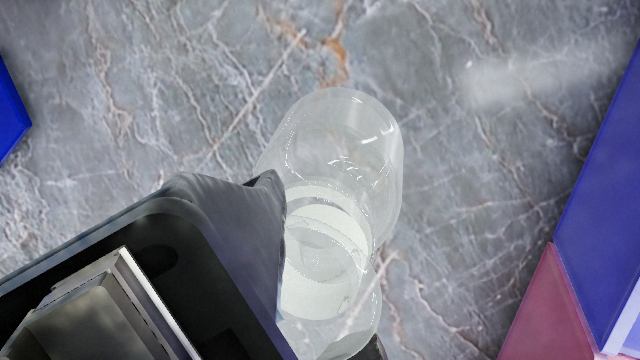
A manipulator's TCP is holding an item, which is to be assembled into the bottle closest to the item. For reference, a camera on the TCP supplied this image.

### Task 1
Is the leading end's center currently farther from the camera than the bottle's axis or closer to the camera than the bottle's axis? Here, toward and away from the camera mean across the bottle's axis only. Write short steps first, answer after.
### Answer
Leading end at x=323, y=245, bottle at x=311, y=241
Gap along the axis ≈ 11.2 mm
Pushed straight in, it lands at x=328, y=226
Its miss has a component of 18.9 px closer to the camera
Scale that way ≈ 3.48 px/mm
Offset = 18.9 / 3.48 = 5.4 mm
Final answer: Closer

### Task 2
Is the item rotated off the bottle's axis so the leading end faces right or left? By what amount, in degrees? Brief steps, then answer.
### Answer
Leading end at x=323, y=245
20 mm back along its center line: x=299, y=288
If it were straight, that would be at x=313, y=284
The difference has a component of 12.3 px left
At about 4.53 px/mm, that's 12.3 / 4.53 = 2.7 mm
Its rear end leans asin(2.7 / 20) = 8° that way, so its leading end points right
Final answer: 8 degrees right

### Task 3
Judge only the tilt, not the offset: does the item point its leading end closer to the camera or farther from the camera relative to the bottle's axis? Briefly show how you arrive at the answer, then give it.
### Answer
If it were straight, the item would be seen about 26° from end-on
It's seen about 33° from end-on
Its rear end leans 33 - 26 = 7° farther from the camera, so its leading end points closer to the camera
Final answer: Closer
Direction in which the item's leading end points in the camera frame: [0.27, -0.41, 0.87]
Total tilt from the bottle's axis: 10 degrees
